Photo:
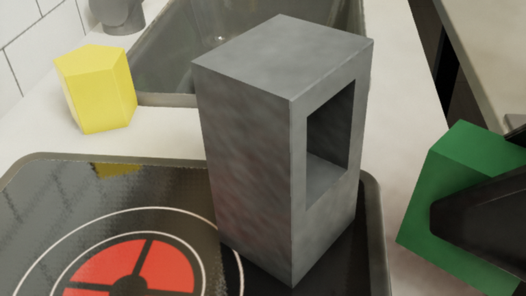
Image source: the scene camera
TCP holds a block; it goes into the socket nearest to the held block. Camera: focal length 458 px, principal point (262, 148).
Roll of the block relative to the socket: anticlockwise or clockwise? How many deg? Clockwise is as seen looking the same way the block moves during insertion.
Clockwise, 8°
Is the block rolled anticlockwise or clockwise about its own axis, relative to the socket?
Clockwise
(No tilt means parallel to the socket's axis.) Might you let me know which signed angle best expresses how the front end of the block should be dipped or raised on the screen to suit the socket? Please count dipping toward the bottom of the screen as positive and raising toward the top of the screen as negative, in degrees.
+3°
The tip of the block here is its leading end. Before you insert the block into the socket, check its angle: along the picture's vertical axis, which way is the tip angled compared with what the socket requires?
Up
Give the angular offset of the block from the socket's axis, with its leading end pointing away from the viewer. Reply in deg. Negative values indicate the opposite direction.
-2
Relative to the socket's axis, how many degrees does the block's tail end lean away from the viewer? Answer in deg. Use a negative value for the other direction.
+2
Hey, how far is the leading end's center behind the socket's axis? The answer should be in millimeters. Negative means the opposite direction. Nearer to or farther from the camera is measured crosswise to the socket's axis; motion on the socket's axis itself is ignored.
+18.4
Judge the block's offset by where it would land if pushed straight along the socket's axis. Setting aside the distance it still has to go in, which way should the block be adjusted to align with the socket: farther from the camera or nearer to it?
Nearer
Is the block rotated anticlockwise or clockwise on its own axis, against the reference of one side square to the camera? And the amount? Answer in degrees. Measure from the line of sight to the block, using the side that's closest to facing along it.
Anticlockwise, 34°
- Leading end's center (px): (427, 181)
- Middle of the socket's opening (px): (329, 147)
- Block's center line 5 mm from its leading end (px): (441, 187)
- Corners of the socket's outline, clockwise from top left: (306, 117), (355, 78), (347, 170), (305, 211)
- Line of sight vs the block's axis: 80°
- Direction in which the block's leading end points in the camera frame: [-0.77, -0.42, 0.48]
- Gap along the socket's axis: 29.4 mm
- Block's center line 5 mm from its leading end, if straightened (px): (441, 187)
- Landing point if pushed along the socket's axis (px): (351, 149)
